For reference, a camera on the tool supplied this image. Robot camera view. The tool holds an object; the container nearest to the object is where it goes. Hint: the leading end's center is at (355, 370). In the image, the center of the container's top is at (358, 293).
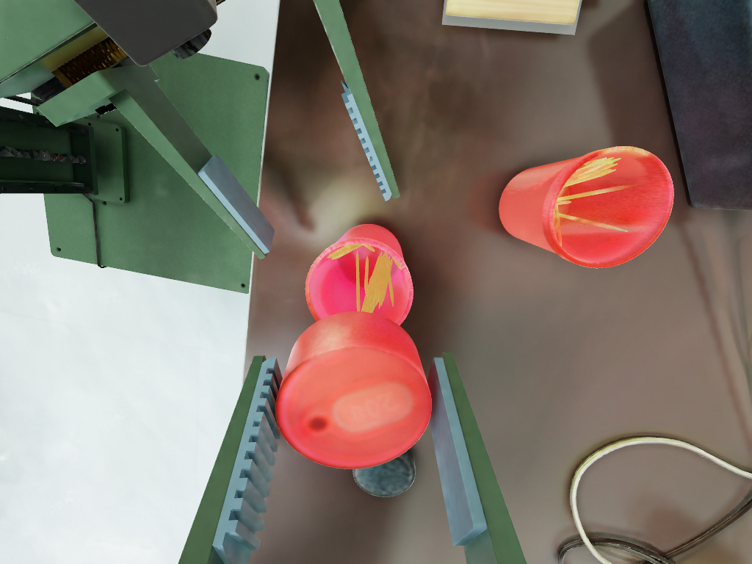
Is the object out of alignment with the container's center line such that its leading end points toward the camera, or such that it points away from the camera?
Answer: Toward
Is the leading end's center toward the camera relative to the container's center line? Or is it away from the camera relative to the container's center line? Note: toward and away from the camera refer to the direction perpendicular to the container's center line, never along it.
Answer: Away
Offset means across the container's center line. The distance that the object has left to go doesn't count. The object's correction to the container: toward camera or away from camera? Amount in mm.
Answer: Toward camera, 23.5 mm.
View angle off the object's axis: 36.9 deg
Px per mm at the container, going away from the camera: 2.1
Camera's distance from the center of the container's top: 13.1 cm
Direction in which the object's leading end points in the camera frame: [-0.07, -0.35, 0.94]
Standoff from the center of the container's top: 22.1 mm
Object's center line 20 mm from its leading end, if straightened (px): (348, 405)
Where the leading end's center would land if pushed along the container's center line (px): (359, 343)
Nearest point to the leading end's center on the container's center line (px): (353, 313)
